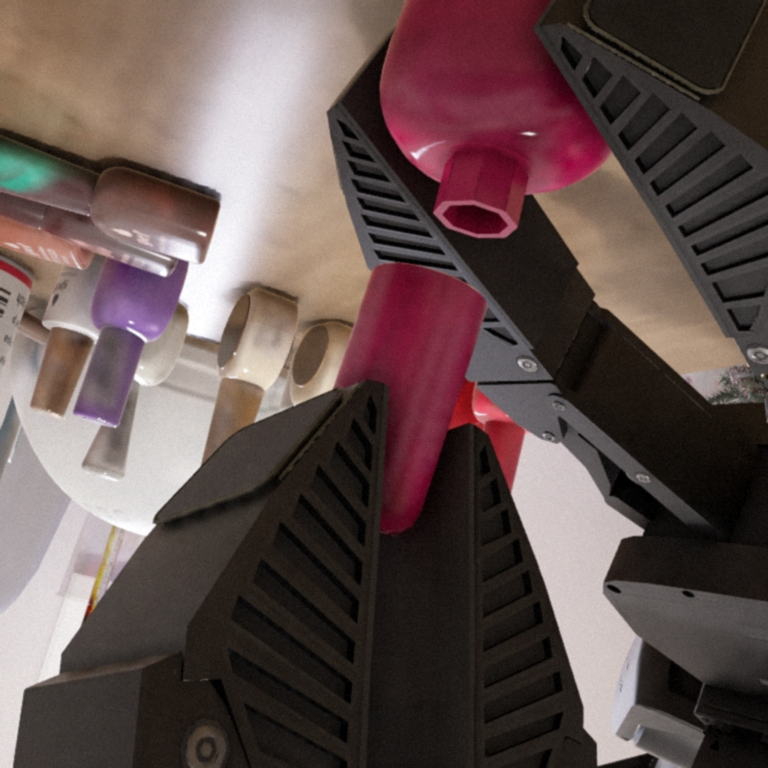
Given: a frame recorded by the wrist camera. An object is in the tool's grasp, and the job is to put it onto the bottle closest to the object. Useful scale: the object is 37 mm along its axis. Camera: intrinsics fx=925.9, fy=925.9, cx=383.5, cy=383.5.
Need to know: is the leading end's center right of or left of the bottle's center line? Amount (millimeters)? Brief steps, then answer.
Leading end at (430, 285), bottle at (475, 220)
Gap along the axis ≈ 14.7 mm
Pushed straight on, it lands at (453, 197)
Its miss has a component of 27.0 px left
Scale that way ≈ 6.44 px/mm
Offset = 27.0 / 6.44 = 4.2 mm
So: Left, 4.2 mm
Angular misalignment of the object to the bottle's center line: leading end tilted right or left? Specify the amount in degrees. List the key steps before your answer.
Leading end at (430, 285)
10 mm back along its center line: (410, 348)
If it were straight, that would be at (415, 348)
The difference has a component of 4.9 px left
At about 6.83 px/mm, that's 4.9 / 6.83 = 0.7 mm
Its tail end leans asin(0.7 / 10) = 4° that way, so its leading end points right
So: Right, 4°
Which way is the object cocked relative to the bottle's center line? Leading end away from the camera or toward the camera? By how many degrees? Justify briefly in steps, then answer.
If it were straight, the object would be seen about 70° from end-on
It's seen about 74° from end-on
Its tail end leans 74 - 70 = 4° away from the camera, so its leading end points toward the camera
So: Toward, 4°
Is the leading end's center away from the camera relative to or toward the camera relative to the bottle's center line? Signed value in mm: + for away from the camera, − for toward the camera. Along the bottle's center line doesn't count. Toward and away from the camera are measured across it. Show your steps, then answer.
Leading end at (430, 285), bottle at (475, 220)
Gap along the axis ≈ 14.7 mm
Pushed straight on, it lands at (453, 197)
Its miss has a component of 17.4 px toward the camera
Scale that way ≈ 2.77 px/mm
Offset = 17.4 / 2.77 = 6.3 mm
So: -6.3
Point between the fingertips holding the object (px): (363, 436)
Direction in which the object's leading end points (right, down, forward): [0.31, -0.94, 0.16]
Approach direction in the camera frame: [0.24, -0.94, 0.23]
